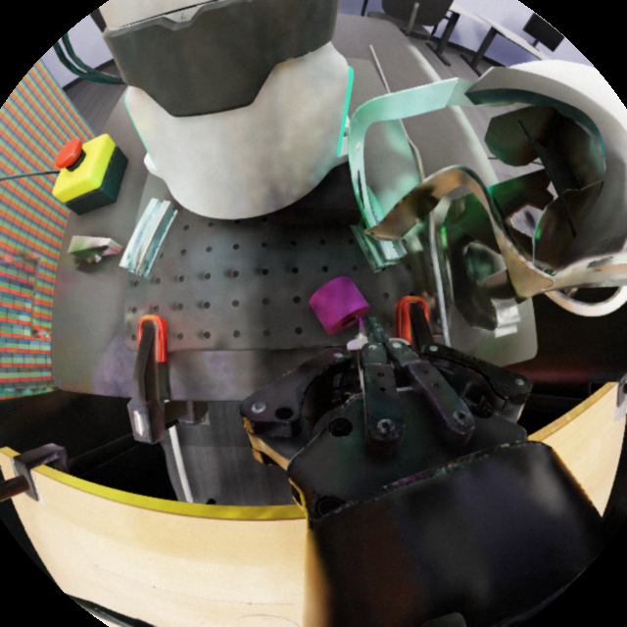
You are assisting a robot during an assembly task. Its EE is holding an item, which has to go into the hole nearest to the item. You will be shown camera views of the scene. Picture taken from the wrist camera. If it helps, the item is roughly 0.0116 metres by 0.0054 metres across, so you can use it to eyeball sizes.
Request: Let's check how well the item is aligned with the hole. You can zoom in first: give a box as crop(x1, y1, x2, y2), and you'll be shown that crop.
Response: crop(310, 270, 410, 370)
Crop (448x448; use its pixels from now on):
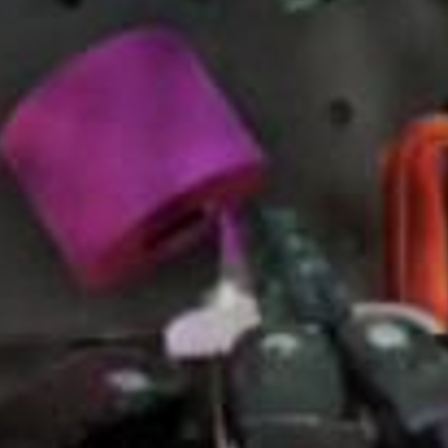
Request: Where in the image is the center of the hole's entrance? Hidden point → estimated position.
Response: [177, 226]
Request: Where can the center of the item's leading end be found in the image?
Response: [214, 285]
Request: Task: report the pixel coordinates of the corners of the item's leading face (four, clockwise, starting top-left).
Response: [190, 295], [243, 265], [237, 275], [185, 305]
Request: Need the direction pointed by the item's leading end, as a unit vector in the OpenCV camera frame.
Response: [-0.49, -0.81, 0.32]
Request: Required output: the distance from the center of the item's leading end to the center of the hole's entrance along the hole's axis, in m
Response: 0.0118 m
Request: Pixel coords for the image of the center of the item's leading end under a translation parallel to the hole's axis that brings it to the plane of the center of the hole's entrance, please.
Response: [174, 223]
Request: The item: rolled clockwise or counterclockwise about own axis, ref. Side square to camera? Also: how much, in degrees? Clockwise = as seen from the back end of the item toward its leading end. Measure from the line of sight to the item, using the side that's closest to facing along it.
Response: Hard to tell from this view: probably between 27 degrees clockwise and 0 degrees. I'd look again from closer, or from another side.
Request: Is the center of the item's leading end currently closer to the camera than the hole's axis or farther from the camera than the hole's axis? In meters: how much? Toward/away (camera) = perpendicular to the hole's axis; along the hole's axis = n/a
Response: Hard to tell from this view: somewhere between 0.0060 m closer and 0.0070 m farther. A closer look or another angle would help.
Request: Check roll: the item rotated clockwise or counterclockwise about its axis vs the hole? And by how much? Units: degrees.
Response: Hard to tell from this view: somewhere between 25 degrees clockwise and 3 degrees counterclockwise. I'd look again from closer, or from another side.
